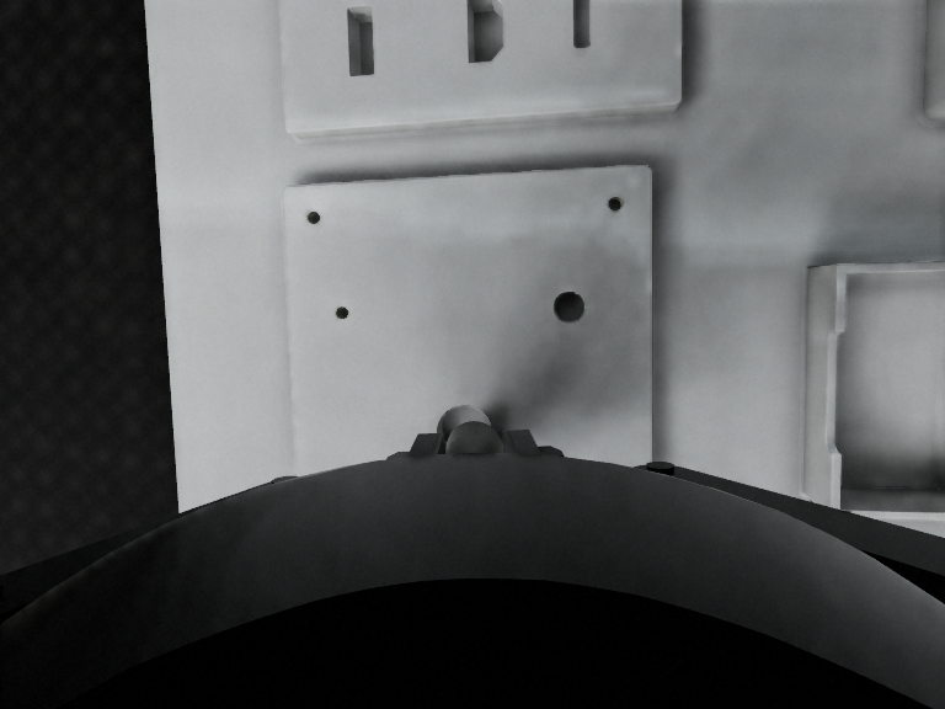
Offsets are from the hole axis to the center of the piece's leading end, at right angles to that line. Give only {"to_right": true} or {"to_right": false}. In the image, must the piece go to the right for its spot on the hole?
{"to_right": false}

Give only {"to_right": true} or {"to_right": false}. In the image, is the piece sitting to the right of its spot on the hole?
{"to_right": true}

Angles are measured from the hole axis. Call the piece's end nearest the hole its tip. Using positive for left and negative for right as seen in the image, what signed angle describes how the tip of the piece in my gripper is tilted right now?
10°

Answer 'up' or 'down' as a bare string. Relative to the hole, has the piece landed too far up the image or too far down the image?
down

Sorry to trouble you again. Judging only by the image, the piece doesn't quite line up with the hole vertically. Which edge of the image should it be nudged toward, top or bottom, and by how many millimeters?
Top, 2.6 mm

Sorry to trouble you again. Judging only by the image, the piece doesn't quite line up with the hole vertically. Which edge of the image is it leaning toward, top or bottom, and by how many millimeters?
Bottom, 2.6 mm
